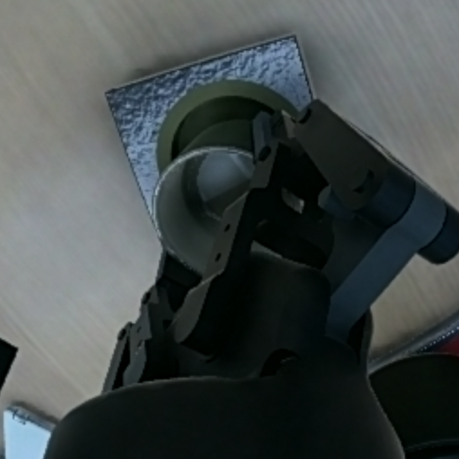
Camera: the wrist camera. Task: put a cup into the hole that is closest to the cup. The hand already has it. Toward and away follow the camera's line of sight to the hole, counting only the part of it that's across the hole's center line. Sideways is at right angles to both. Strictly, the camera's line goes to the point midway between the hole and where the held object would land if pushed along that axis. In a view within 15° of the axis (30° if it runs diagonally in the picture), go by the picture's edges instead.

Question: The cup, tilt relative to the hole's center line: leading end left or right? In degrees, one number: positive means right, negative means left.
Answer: 0
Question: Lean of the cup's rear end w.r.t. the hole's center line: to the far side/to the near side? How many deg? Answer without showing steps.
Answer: 1° to the far side
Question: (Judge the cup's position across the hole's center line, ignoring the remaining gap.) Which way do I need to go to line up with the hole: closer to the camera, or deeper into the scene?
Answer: Closer to the camera.
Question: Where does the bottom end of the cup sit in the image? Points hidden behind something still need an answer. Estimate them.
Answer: (242, 180)
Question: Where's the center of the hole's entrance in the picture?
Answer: (234, 161)
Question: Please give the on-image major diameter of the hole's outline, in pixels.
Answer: 132
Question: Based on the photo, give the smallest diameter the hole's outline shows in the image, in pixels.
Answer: 122
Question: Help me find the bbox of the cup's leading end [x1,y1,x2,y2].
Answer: [182, 119, 306, 235]
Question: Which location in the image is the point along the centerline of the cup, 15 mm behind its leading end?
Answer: (236, 193)
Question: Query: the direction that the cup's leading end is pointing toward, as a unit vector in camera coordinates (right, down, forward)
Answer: [0.18, -0.30, 0.93]
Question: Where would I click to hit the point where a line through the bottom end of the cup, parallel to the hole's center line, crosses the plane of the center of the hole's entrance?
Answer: (243, 178)
